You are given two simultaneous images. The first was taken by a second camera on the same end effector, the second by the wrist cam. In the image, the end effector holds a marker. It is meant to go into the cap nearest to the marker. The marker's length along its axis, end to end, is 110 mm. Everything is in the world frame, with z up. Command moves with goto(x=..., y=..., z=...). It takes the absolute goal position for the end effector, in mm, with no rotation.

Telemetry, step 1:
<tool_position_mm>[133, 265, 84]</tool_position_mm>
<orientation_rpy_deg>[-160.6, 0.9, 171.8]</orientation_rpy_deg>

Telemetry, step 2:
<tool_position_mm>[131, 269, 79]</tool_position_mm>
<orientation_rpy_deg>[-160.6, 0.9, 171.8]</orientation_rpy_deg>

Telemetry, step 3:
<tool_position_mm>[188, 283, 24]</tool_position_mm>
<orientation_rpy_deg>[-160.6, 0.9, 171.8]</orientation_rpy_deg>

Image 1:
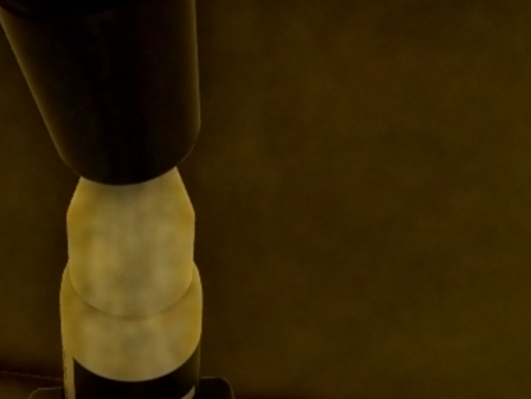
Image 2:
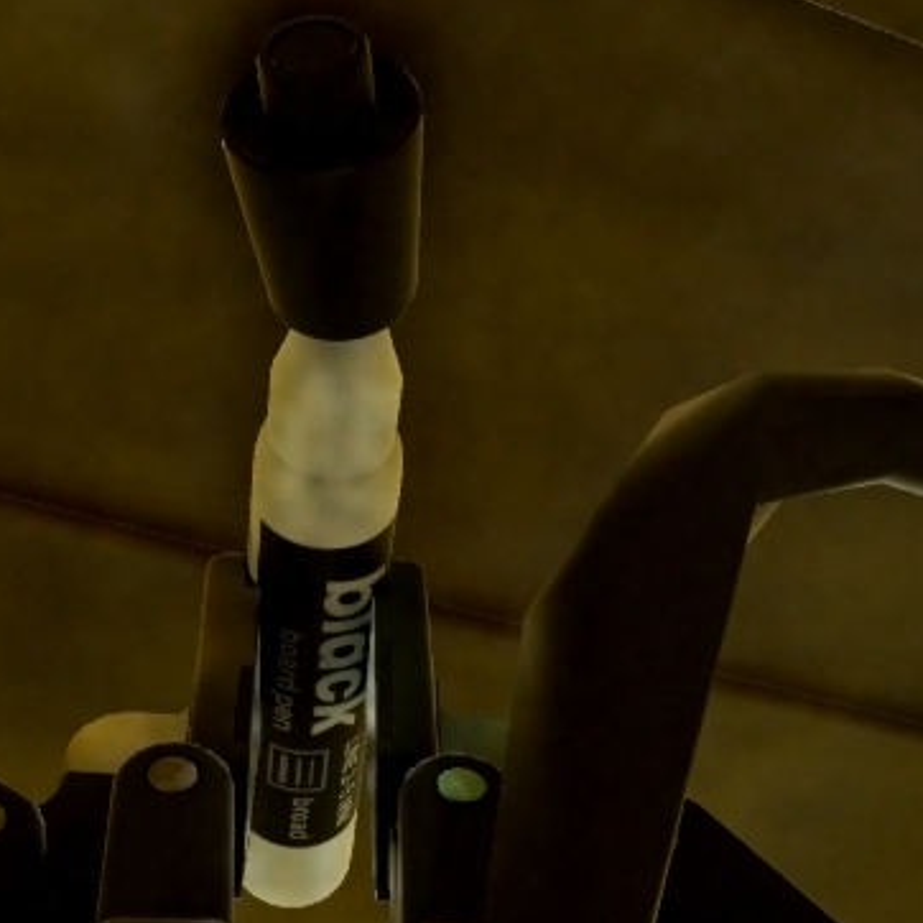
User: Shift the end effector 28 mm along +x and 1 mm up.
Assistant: goto(x=216, y=283, z=25)

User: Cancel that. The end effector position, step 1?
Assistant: [133, 265, 84]
